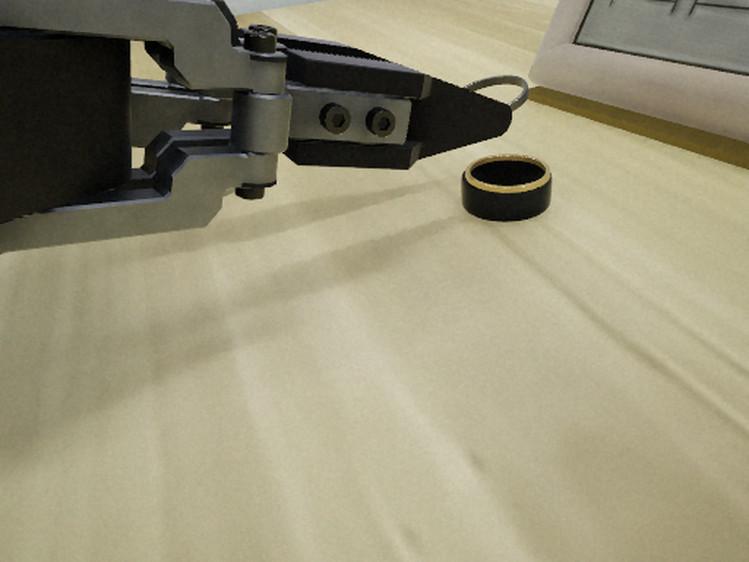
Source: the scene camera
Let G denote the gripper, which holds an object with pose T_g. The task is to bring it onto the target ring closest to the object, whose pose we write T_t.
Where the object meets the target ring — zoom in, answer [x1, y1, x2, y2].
[390, 40, 620, 270]
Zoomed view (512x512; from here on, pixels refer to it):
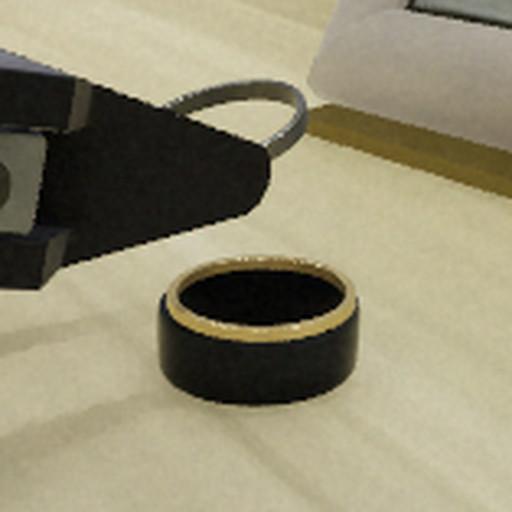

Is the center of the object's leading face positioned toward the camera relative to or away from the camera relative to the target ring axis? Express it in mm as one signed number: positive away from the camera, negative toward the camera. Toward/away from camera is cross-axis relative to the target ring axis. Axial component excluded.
10.7

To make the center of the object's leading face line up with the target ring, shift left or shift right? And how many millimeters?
Right, 5.0 mm

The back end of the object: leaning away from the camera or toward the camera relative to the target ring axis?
Toward

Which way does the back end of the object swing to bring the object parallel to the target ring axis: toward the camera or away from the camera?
Away

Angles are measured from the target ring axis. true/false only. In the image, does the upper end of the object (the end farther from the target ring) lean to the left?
true
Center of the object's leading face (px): [218, 140]
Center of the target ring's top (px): [260, 288]
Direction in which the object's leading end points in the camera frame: [0.31, 0.74, 0.59]
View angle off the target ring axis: 67 degrees
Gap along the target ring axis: 14.0 mm
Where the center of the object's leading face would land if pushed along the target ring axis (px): [218, 254]
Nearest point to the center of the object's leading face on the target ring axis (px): [262, 169]
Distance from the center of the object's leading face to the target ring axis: 11.8 mm
